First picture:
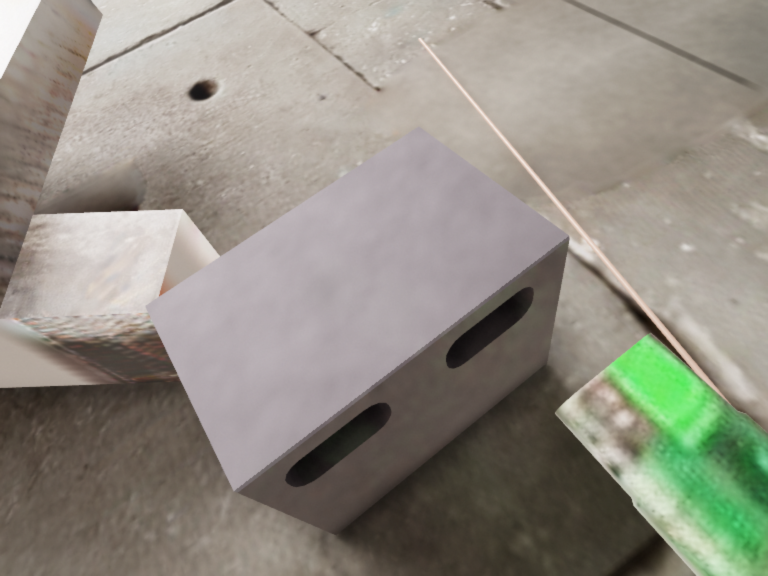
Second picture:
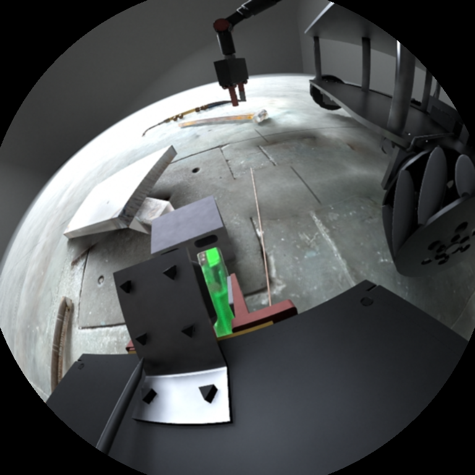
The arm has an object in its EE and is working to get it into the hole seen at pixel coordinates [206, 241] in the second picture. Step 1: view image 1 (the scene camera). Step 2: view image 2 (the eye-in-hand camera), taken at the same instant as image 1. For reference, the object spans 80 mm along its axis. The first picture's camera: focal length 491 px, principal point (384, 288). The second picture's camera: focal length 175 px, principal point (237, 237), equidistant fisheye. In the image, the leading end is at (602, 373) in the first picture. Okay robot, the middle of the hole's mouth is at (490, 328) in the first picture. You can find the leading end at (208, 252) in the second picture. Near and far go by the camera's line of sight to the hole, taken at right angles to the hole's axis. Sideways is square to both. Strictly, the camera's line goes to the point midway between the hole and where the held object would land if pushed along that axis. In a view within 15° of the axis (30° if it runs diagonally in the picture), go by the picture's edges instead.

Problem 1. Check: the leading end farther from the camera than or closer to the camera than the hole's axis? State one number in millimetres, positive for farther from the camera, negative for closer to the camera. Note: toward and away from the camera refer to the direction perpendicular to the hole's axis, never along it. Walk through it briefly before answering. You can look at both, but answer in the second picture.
The second picture: leading end at (208, 252), hole at (206, 241)
The first picture: leading end at (602, 373), hole at (490, 328)
Let g be the gap along the axis, d the offset away from the second picture's camera, and s the offset to the right in the second picture
s ≈ 0.0 mm
In the second picture it looks 10.4 mm out along the axis: 0.79 g + 0.61 d = 10.4
In the first picture it looks -7.9 mm across the axis (down is positive): 0.5 d - 0.87 s = -7.9
Solving: g = 25.4 mm, d = -15.8 mm
Answer: -15.8
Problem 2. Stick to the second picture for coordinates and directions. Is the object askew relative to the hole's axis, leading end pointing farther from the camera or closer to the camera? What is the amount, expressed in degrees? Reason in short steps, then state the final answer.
If it were straight, the object would be seen about 56° from end-on
It's seen about 63° from end-on
Its tail end leans 63 - 56 = 7° farther from the camera, so its leading end points closer to the camera
Answer: Closer, 7 degrees
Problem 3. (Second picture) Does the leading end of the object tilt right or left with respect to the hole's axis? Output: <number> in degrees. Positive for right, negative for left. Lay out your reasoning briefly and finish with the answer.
Leading end at (208, 252)
50 mm back along its center line: (223, 305)
If it were straight, that would be at (222, 303)
The difference has a component of 0.5 px right
At about 1.26 px/mm, that's 0.5 / 1.26 = 0.4 mm
Its tail end leans asin(0.4 / 50) = 0° that way
Answer: 0
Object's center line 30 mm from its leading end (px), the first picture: (757, 528)
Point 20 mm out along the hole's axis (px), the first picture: (557, 392)
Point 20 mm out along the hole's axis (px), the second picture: (209, 256)
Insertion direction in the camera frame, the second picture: [-0.29, -0.75, 0.59]
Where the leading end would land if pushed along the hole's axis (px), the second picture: (203, 231)
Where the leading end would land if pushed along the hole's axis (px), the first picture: (501, 283)
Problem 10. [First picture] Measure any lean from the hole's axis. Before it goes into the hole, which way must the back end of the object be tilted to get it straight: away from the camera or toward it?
The back end must be tilted 6° toward the camera.
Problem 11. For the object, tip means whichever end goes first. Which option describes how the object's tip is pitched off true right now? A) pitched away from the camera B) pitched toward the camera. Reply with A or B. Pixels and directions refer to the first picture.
B
